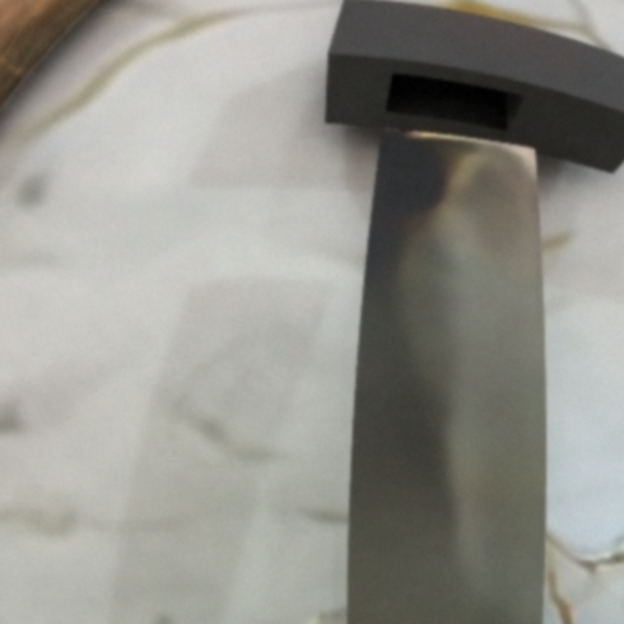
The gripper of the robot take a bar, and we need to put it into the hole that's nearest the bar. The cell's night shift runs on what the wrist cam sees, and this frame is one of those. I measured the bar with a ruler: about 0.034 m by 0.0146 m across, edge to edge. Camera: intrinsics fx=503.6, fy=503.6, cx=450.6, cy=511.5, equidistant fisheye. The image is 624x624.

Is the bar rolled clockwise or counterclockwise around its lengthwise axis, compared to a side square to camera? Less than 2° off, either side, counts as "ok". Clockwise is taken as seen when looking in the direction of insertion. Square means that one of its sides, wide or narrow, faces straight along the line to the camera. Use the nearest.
clockwise
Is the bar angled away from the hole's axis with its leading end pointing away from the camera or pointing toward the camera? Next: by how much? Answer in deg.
away, 2°
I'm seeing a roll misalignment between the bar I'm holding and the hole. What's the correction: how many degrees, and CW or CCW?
4° CW
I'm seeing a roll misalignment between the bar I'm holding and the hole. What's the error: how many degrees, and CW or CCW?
4° CCW
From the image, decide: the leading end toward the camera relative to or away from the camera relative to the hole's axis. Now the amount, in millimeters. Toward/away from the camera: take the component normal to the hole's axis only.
toward, 7.8 mm
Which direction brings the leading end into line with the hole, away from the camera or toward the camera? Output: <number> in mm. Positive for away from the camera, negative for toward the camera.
+7.8
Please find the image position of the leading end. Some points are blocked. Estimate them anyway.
(454, 156)
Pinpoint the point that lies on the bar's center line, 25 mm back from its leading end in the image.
(451, 240)
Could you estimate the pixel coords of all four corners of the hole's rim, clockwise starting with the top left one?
(392, 72), (525, 96), (507, 131), (385, 111)
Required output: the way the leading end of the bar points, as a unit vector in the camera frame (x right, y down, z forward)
[0.02, -1.00, 0.04]
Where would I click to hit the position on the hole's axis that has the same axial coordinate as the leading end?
(451, 175)
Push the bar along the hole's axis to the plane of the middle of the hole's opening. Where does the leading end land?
(457, 82)
